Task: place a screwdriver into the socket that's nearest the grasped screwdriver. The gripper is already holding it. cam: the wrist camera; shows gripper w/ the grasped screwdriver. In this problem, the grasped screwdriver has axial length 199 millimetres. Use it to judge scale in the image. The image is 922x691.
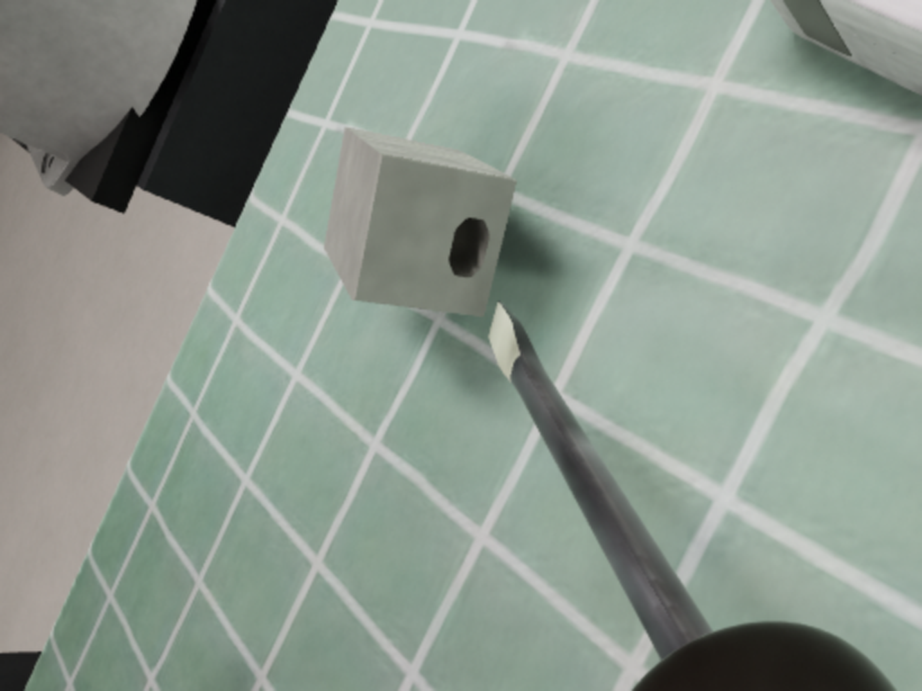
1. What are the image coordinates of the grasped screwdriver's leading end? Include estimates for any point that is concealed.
(495, 319)
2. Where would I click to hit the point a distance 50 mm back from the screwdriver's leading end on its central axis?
(564, 437)
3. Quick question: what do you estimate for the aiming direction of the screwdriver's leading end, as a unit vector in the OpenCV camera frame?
[-0.16, -0.36, 0.92]
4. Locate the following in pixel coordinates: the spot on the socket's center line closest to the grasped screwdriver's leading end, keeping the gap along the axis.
(501, 275)
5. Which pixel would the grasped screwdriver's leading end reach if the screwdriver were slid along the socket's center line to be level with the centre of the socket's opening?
(464, 288)
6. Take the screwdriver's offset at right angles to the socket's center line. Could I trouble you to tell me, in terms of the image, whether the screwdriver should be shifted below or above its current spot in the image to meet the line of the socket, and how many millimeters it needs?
Above, 9.1 mm
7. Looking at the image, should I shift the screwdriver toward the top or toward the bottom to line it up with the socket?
Shift it toward the top of the image.
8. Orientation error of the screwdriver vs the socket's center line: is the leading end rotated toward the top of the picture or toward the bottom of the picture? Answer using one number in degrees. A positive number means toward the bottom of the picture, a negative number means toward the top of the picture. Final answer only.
1
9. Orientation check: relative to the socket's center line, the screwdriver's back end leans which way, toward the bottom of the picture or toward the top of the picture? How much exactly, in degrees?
Up, 1°
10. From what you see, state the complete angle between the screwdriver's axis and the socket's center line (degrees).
8°
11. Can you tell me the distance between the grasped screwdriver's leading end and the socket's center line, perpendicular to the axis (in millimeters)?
9.2 mm
